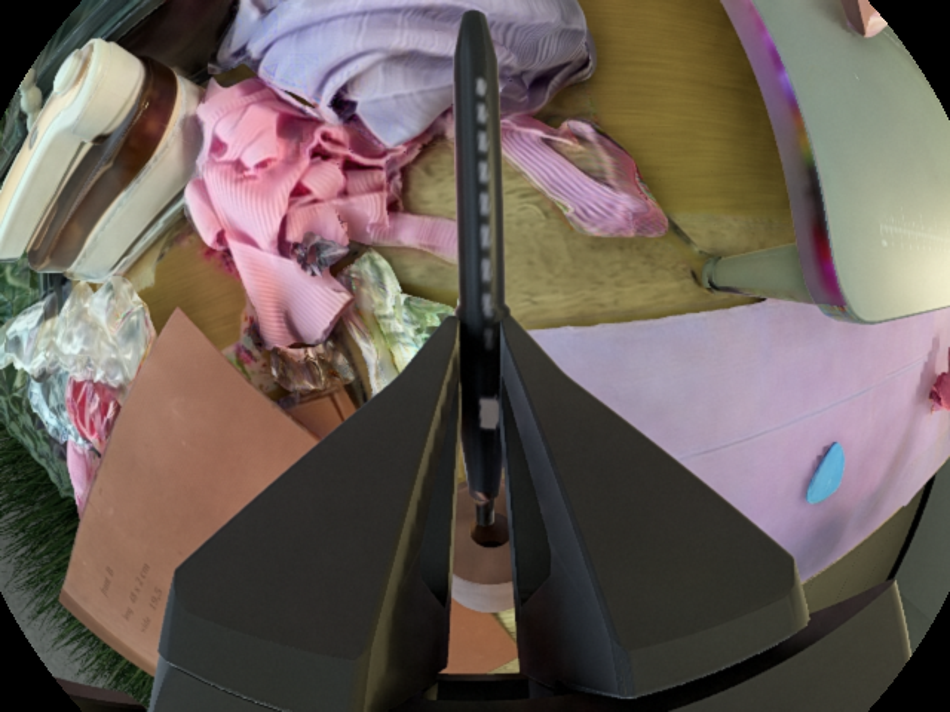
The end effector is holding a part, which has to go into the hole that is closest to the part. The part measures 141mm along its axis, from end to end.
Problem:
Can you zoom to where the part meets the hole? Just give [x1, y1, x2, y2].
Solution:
[400, 410, 550, 560]
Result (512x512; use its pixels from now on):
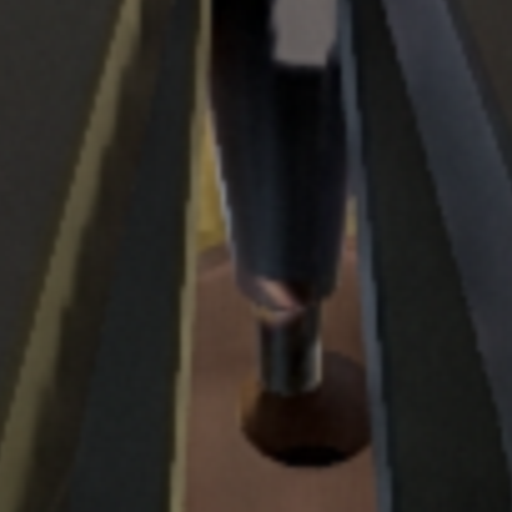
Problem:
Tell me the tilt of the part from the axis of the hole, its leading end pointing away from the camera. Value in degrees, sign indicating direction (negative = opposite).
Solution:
-16
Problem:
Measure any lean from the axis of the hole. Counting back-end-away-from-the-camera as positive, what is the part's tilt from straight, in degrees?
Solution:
16 degrees
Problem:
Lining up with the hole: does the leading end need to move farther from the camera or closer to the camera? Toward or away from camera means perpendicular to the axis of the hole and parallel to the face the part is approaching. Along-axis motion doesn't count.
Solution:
closer
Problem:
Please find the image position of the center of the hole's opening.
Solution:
[310, 407]
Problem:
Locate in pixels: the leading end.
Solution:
[289, 375]
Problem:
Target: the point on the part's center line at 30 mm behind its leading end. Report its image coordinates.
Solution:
[284, 93]
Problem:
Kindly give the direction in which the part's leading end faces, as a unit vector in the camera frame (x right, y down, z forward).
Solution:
[0.03, 0.95, 0.30]
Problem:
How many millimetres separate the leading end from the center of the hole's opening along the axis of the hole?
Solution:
2.5 mm
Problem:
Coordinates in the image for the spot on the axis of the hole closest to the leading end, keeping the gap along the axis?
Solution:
[309, 393]
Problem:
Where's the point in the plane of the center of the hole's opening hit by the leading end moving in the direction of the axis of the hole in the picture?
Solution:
[289, 388]
